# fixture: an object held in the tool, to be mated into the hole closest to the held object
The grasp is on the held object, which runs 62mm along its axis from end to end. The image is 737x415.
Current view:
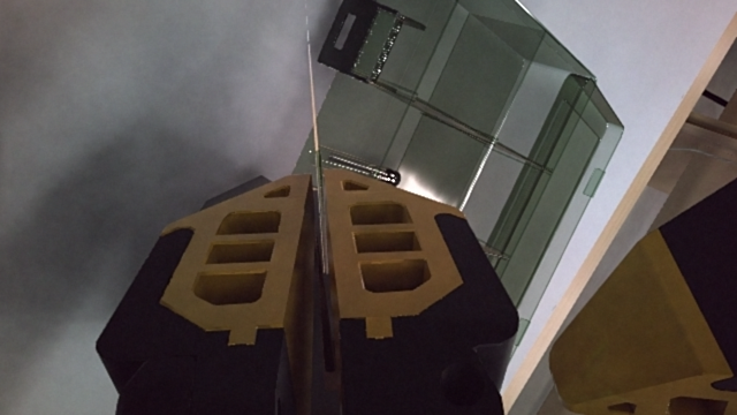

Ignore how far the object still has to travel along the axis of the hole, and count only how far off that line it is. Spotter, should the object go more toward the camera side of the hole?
Yes
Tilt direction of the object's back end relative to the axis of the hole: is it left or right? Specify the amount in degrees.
0°
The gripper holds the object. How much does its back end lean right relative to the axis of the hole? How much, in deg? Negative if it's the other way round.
0
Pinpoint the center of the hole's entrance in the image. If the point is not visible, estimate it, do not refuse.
(325, 294)
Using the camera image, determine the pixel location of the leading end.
(321, 209)
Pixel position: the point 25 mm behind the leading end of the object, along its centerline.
(318, 162)
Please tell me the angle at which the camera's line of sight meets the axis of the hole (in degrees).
20
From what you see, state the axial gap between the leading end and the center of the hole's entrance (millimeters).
2.0
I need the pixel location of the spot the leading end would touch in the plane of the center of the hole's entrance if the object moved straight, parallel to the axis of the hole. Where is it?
(322, 212)
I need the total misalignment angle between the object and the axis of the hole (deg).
0
